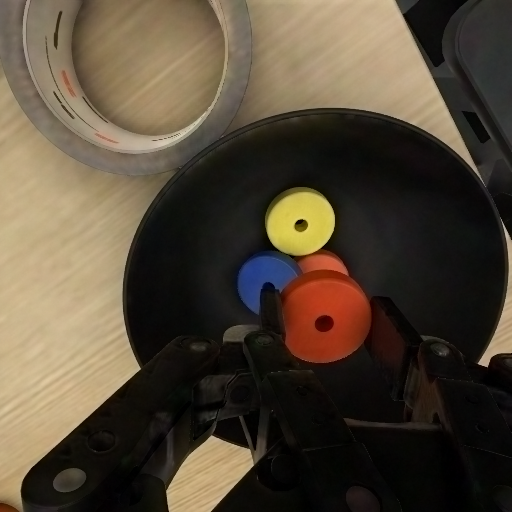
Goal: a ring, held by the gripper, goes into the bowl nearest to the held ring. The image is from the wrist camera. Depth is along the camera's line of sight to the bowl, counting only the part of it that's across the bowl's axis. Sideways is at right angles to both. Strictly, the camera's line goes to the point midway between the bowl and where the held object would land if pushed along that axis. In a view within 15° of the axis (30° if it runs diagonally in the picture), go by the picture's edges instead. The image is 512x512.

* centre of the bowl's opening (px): (320, 311)
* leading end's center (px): (319, 310)
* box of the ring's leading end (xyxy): [274, 268, 365, 349]
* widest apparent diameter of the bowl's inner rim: 382 px
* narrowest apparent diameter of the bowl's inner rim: 330 px
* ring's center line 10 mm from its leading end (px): (324, 322)
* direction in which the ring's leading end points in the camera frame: [-0.03, -0.36, 0.93]
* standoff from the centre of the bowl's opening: 14.7 mm
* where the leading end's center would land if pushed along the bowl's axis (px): (312, 293)
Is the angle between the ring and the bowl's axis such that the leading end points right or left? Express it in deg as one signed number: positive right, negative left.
1
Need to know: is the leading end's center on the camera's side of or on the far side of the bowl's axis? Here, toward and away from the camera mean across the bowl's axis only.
camera's side
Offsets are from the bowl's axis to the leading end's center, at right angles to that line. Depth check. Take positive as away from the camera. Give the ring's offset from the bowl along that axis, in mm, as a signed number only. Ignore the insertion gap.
-10.0
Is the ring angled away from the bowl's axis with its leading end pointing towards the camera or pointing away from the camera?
away
